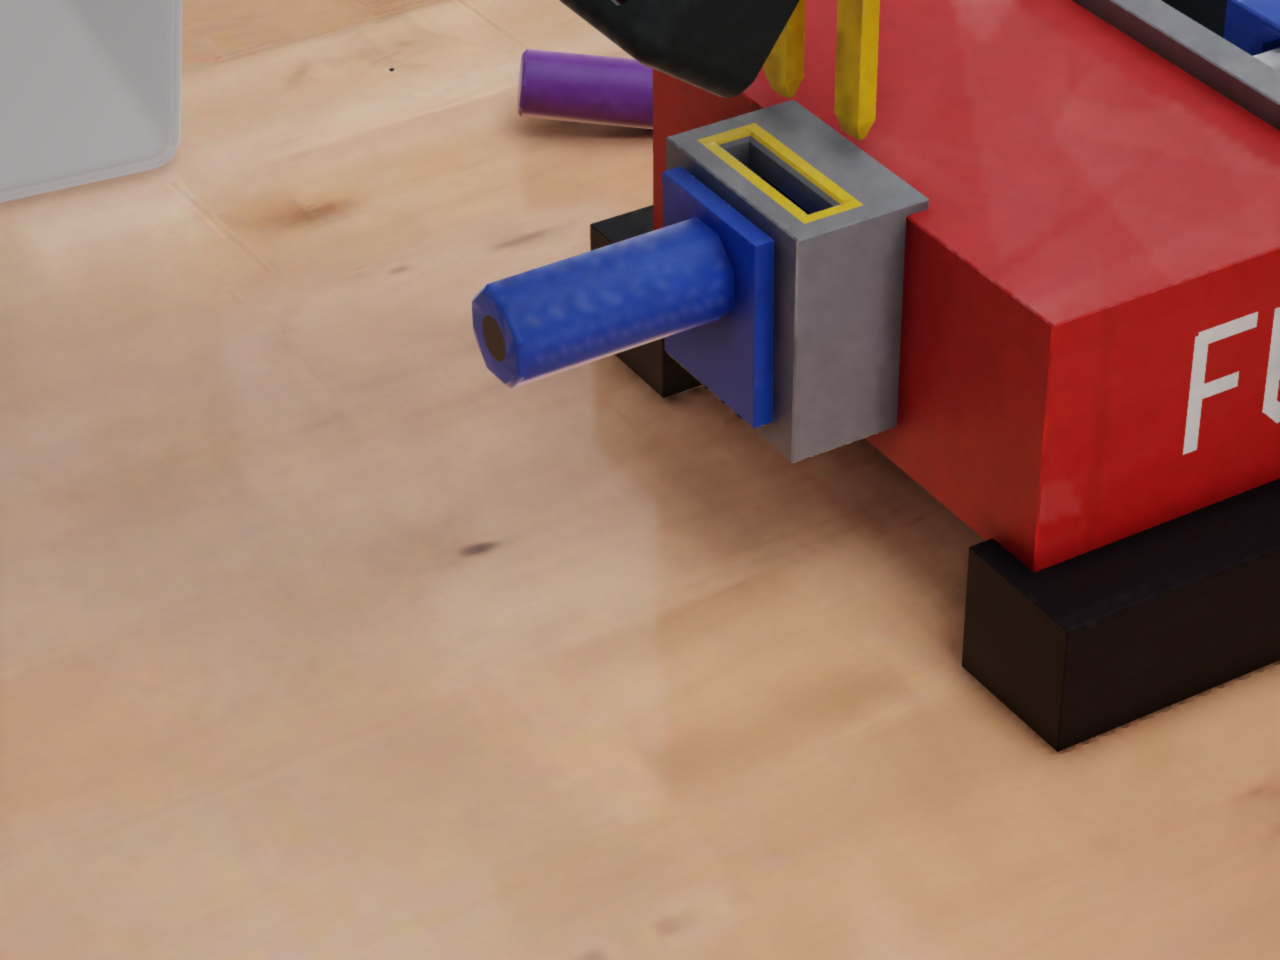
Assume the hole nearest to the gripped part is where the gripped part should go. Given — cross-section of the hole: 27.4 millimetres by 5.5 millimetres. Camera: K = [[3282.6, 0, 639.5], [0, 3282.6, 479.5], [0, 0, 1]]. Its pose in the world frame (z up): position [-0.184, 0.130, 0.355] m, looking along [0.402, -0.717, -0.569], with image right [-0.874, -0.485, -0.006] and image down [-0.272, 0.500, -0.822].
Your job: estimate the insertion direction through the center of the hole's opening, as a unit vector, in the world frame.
[0.00, 0.00, -1.00]

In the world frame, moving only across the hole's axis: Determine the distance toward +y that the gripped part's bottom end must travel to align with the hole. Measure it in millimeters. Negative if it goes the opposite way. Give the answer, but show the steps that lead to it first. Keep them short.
Move to the right ≈ -6.5 mm, along [-0.90, -0.44, 0.00]
Move further from the camera ≈ -14.7 mm, along [0.44, -0.90, 0.00]
y: -6.5 × -0.44 + -14.7 × -0.9 = 16.1 mm
Final answer: +16.1

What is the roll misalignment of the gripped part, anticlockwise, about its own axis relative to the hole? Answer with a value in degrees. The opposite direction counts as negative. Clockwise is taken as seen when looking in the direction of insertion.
+7

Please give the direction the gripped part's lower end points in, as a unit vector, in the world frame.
[0.00, -0.01, -1.00]

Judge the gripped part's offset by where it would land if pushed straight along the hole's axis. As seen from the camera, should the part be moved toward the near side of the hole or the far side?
near

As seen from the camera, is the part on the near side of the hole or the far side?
far

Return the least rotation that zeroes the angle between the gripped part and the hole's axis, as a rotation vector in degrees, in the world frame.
[0, 0, 0]

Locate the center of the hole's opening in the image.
(778, 172)

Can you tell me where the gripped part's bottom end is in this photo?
(818, 114)

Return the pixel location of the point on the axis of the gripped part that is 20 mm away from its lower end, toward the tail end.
(821, 10)

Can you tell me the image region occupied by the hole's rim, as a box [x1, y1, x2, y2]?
[718, 133, 841, 212]

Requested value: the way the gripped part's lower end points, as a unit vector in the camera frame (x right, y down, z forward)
[0.01, 0.82, 0.57]

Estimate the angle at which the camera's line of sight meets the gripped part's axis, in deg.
61 degrees

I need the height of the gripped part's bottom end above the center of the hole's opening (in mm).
3.4 mm

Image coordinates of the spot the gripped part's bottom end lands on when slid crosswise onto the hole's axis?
(779, 154)

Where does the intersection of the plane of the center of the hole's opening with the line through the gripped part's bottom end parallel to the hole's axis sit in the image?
(817, 131)

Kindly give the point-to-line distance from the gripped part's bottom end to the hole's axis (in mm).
16.1 mm
